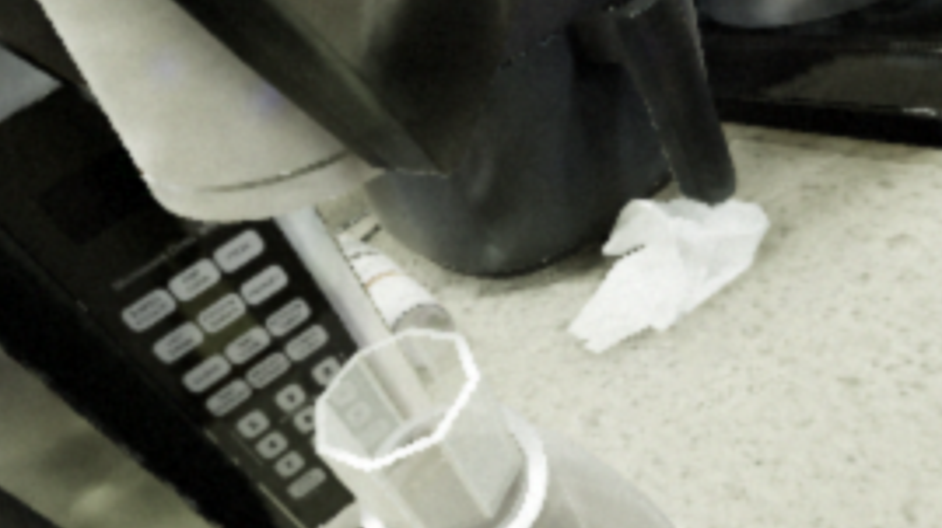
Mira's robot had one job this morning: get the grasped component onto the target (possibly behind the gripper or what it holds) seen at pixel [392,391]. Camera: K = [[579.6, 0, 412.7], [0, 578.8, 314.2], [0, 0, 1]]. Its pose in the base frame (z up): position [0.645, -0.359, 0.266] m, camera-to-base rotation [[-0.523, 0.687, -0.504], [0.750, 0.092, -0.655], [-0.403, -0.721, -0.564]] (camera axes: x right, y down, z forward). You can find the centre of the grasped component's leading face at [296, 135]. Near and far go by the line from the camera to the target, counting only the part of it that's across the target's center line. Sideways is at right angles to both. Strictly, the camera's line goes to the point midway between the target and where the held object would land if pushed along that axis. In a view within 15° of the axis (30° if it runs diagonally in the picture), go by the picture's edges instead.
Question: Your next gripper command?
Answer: Swing the grasped component's tail end 7 degrees to the left and 11 degrees away from the viewer, pivoting on its lower end. Shift the grasped component 6.4 mm to the left. Then slide it straight on.
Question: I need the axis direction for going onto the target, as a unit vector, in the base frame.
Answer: [0.00, 0.00, -1.00]
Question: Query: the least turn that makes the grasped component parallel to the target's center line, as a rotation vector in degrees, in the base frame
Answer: [13, 0, 0]
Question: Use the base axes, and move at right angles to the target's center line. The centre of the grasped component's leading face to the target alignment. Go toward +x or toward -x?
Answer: +x
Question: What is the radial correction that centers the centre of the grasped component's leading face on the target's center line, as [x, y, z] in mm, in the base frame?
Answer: [5.3, -3.6, 0.0]
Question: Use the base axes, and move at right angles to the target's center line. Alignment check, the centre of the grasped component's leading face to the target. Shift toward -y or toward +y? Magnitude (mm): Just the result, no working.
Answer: -y, 3.6 mm
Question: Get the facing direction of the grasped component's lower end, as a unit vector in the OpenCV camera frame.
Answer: [0.23, 0.68, 0.69]
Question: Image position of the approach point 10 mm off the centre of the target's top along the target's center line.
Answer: [360, 342]
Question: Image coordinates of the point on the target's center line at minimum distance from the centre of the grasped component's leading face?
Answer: [244, 165]
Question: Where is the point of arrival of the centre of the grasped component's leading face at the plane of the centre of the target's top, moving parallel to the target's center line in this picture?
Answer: [431, 368]
